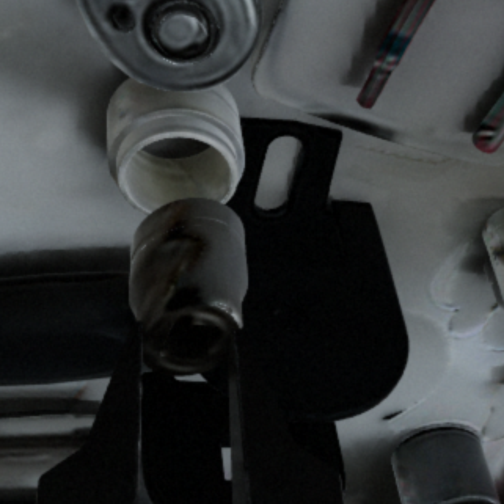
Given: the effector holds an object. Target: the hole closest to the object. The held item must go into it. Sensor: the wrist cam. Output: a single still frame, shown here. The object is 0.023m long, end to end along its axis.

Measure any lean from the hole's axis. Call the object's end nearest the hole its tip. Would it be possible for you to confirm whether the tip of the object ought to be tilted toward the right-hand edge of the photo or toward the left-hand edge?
It ought to be tilted toward the left-hand edge.
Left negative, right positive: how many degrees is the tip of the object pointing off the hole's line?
4°
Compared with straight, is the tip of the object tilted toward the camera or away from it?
The tip is tilted 2° away from the camera.
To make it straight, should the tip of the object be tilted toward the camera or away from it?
The tip should be tilted 2° toward the camera.
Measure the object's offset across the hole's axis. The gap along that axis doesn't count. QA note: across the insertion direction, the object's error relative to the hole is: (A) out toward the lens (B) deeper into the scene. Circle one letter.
A
